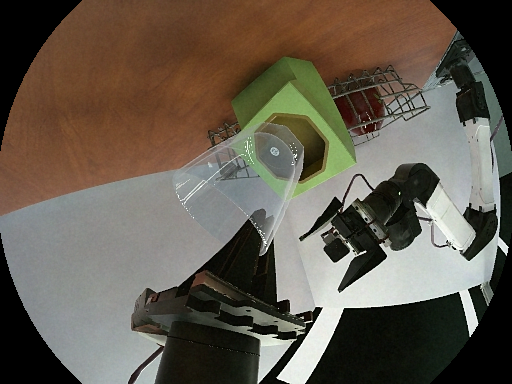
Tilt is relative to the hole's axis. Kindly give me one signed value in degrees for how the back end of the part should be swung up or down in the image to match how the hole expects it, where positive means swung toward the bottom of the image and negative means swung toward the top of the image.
-7.1°
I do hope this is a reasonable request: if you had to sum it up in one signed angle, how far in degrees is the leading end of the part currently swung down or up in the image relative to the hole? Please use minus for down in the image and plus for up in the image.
+7.1°
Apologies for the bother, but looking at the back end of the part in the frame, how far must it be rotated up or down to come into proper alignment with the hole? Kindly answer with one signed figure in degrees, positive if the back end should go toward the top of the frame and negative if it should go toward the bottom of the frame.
+7.1°
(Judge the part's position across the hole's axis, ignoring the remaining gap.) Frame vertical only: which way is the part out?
Toward the top
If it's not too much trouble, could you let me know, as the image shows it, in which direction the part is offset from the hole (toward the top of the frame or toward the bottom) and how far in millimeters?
Toward the top of the frame, 3 mm
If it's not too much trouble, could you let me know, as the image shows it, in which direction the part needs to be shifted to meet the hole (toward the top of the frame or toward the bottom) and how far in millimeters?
Toward the bottom of the frame, 3 mm
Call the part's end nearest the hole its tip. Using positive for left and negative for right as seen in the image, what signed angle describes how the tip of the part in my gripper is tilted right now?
-7.8°
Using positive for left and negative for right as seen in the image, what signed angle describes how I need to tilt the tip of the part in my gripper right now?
7.8°
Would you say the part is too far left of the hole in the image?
Yes
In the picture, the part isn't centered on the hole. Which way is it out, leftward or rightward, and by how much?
Leftward, 12 mm
